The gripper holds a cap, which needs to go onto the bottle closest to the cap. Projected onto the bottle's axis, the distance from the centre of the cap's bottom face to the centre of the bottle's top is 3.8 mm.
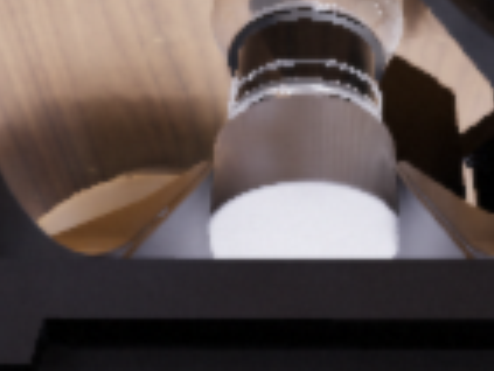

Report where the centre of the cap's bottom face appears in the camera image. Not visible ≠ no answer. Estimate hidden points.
[308, 150]

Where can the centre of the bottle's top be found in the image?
[305, 132]

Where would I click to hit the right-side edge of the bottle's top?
[383, 133]

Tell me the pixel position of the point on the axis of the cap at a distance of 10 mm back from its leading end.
[308, 198]

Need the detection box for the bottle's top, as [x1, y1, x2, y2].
[228, 85, 383, 174]

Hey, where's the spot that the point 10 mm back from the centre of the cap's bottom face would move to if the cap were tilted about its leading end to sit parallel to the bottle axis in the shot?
[307, 200]

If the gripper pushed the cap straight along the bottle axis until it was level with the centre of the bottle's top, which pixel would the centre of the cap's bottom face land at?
[308, 133]

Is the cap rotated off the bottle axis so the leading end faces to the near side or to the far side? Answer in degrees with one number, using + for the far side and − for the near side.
3

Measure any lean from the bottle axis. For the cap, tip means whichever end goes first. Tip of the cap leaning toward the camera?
No
